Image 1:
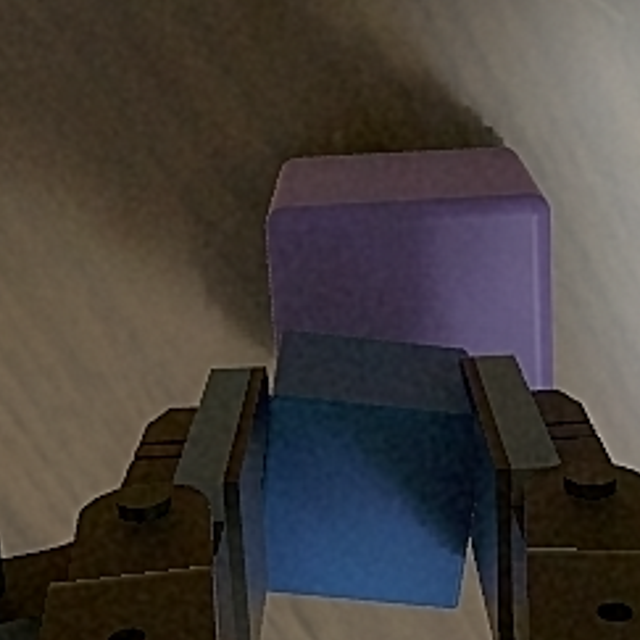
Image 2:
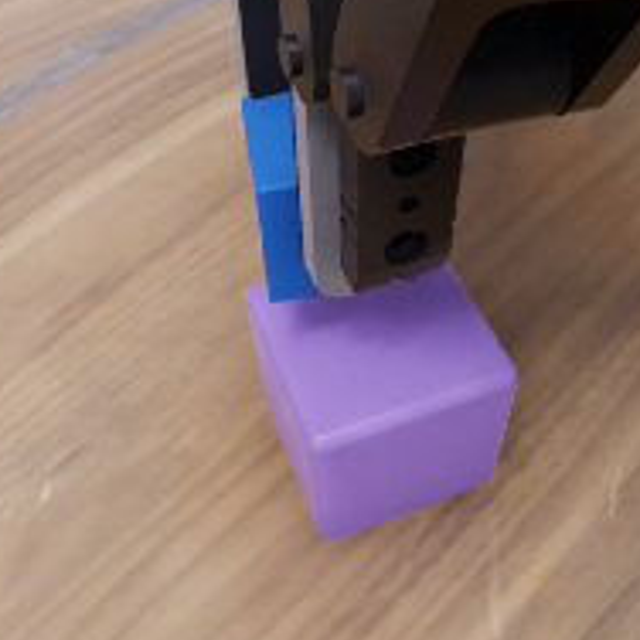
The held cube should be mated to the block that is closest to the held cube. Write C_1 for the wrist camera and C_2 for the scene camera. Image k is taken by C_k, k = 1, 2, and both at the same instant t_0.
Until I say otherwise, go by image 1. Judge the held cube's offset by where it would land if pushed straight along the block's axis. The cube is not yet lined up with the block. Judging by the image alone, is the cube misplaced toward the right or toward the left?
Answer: Toward the left

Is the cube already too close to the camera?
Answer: No

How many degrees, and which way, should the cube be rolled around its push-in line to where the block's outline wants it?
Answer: 10° counterclockwise.

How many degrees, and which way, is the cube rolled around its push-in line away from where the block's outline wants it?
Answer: 10° clockwise.
